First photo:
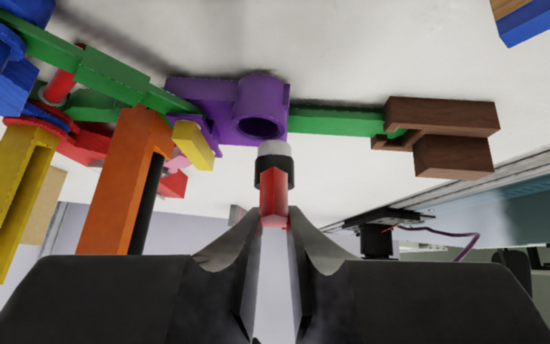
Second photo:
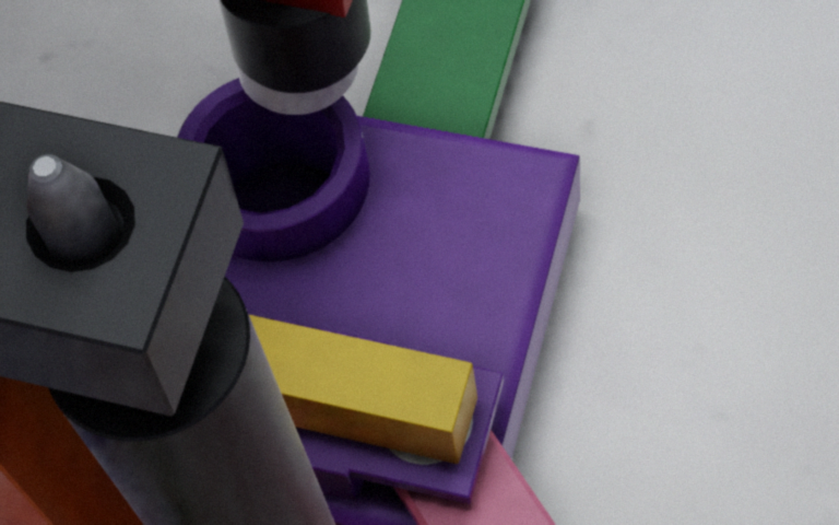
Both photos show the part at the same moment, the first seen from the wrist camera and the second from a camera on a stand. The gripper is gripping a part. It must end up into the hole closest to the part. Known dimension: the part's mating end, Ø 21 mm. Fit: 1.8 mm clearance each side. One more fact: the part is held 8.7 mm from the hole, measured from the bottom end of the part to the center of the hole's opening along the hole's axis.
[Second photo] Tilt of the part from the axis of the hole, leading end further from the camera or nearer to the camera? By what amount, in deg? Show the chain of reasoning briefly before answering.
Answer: Leading end at (300, 73)
10 mm back along its center line: (292, 35)
If it were straight, that would be at (290, 38)
The difference has a component of 2.7 px further from the camera
At about 4.67 px/mm, that's 2.7 / 4.67 = 0.6 mm
Its tail end leans asin(0.6 / 10) = 3° that way, so its leading end points nearer to the camera
=> 3 deg nearer

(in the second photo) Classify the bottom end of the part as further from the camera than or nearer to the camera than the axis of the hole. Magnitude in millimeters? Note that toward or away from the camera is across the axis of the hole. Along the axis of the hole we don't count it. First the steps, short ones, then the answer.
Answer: The second photo: leading end at (300, 73), hole at (267, 147)
The first photo: leading end at (274, 146), hole at (257, 129)
Let g be the gap along the axis, d the offset away from the second photo's camera, and s the offset to the right in the second photo
s ≈ 9.3 mm
In the second photo it looks 10.7 mm out along the axis: 0.57 g + 0.82 d - 0.02 s = 10.7
In the first photo it looks 8.9 mm out along the axis: 0.88 g - 0.3 d + 0.37 s = 8.9
Solving: g = 8.7 mm, d = 7.2 mm
=> 7.2 mm further

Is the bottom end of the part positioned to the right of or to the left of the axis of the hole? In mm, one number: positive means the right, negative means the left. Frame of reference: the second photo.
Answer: +9.3

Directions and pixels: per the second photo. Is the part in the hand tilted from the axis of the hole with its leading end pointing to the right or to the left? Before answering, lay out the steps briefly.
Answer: Leading end at (300, 73)
10 mm back along its center line: (292, 35)
If it were straight, that would be at (290, 38)
The difference has a component of 2.8 px to the right
At about 5.9 px/mm, that's 2.8 / 5.9 = 0.5 mm
Its tail end leans asin(0.5 / 10) = 3° that way, so its leading end points to the left
=> Left
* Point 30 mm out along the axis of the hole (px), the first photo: (252, 175)
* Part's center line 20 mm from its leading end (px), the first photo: (274, 176)
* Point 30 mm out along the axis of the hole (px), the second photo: (234, 45)
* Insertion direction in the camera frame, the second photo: [0.09, 0.49, 0.87]
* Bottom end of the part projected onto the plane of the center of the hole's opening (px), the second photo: (307, 101)
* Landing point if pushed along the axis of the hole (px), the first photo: (275, 133)
